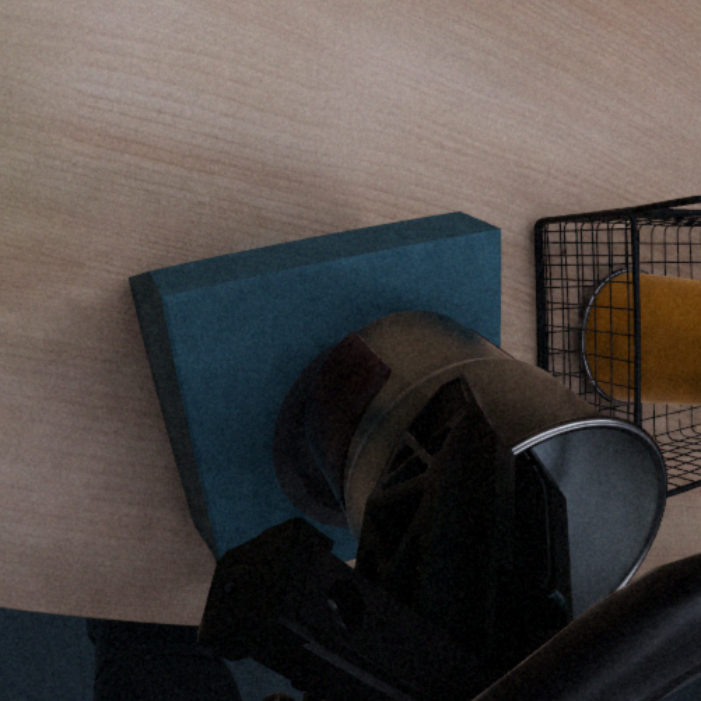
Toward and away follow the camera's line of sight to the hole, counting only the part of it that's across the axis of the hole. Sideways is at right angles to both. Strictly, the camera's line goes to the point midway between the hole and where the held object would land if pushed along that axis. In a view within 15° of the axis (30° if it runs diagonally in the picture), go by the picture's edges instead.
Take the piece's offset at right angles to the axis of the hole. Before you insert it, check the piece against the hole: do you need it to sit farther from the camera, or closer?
Farther

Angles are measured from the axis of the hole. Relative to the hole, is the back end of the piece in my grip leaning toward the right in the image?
No
